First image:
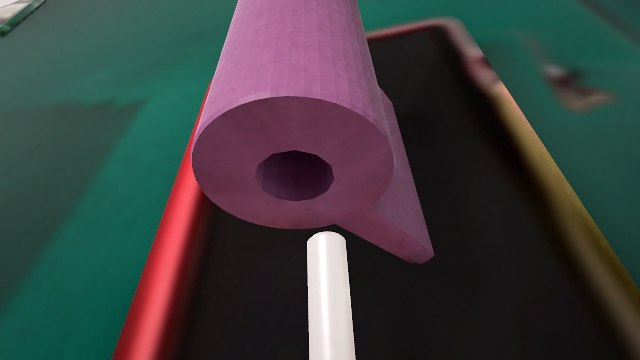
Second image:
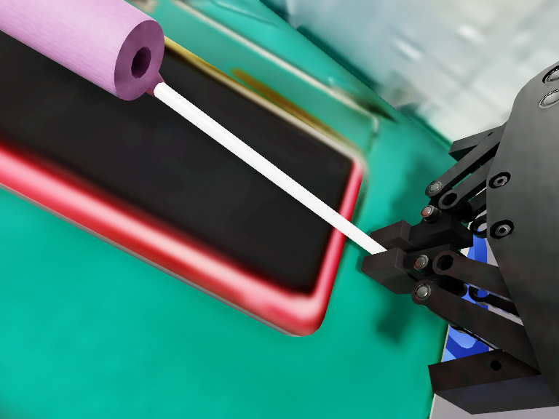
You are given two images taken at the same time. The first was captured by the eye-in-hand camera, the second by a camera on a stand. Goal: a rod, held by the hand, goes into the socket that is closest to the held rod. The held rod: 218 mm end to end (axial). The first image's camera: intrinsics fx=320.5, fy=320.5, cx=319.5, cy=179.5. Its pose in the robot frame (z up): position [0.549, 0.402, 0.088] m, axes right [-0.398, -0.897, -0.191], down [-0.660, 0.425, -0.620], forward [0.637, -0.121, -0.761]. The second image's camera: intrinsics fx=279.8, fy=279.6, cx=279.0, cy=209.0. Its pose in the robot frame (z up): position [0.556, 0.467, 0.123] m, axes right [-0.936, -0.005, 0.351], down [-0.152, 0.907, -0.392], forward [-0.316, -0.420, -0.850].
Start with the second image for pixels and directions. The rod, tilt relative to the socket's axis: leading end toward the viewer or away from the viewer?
Toward
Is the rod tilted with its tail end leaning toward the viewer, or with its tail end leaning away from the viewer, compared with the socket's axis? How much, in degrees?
6° away
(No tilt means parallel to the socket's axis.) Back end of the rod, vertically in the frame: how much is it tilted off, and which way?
7°, down
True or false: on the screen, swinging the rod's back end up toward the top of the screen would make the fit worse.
False
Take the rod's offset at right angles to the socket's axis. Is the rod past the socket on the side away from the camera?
Yes
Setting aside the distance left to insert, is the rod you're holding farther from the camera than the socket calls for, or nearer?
Farther
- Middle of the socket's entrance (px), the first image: (294,178)
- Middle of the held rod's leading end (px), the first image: (326,236)
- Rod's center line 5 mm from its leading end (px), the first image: (328,277)
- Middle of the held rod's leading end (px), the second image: (157,87)
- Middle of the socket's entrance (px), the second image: (141,62)
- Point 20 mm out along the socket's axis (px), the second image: (208,102)
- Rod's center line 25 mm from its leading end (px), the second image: (227,140)
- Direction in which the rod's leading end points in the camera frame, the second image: [-0.79, -0.56, -0.26]
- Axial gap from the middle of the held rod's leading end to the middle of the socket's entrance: 3 mm
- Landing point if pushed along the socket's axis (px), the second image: (147,81)
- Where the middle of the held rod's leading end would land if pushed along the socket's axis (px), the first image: (325,214)
